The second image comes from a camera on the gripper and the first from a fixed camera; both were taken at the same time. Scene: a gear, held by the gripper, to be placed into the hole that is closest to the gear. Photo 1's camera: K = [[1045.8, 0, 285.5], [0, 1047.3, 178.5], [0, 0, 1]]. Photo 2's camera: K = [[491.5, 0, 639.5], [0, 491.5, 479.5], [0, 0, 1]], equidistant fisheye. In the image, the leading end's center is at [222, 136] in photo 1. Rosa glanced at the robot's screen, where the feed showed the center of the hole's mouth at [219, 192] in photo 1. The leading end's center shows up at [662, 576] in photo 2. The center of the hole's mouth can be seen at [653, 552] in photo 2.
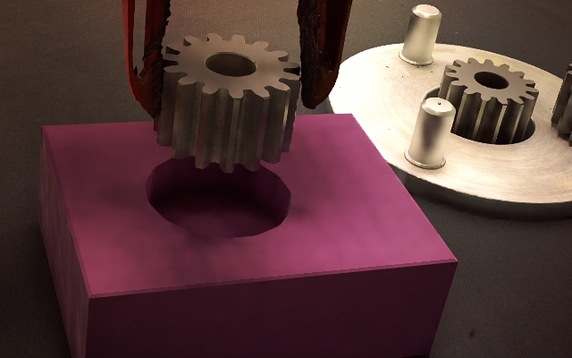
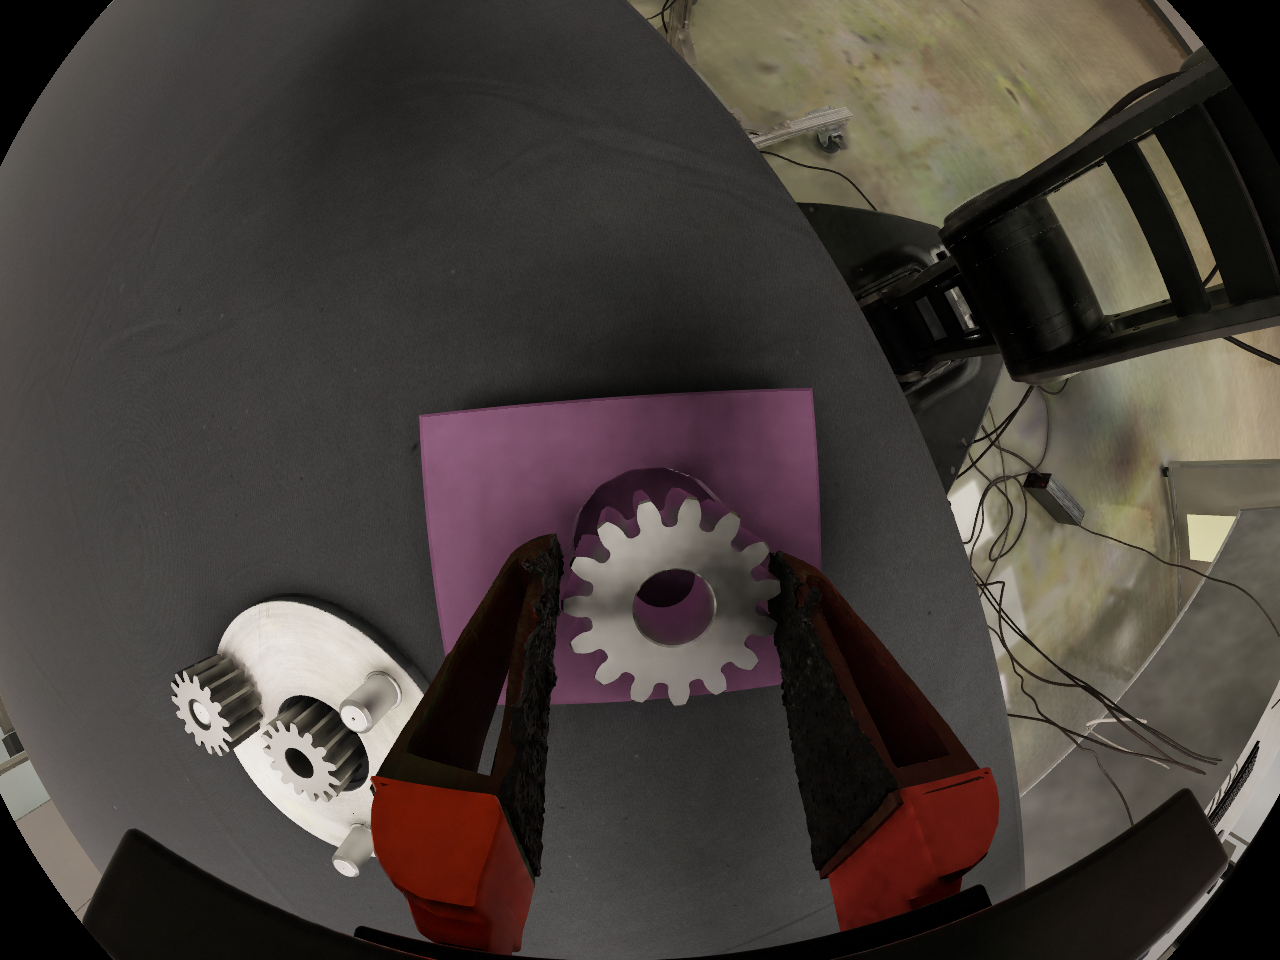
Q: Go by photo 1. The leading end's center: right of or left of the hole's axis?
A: left
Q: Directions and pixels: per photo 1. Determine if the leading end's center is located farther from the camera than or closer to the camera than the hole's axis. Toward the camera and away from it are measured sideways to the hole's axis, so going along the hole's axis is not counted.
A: farther
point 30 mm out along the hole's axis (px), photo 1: [231, 111]
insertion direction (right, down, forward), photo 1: [-0.15, 0.82, 0.55]
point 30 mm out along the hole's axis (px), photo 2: [661, 577]
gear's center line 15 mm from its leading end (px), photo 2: [669, 594]
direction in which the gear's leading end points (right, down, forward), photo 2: [-0.05, -0.05, 1.00]
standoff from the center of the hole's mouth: 19.7 mm
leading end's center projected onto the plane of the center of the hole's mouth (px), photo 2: [657, 560]
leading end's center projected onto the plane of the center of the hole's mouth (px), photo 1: [214, 188]
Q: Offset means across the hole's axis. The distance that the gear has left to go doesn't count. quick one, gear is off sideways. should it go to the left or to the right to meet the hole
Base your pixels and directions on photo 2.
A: to the left
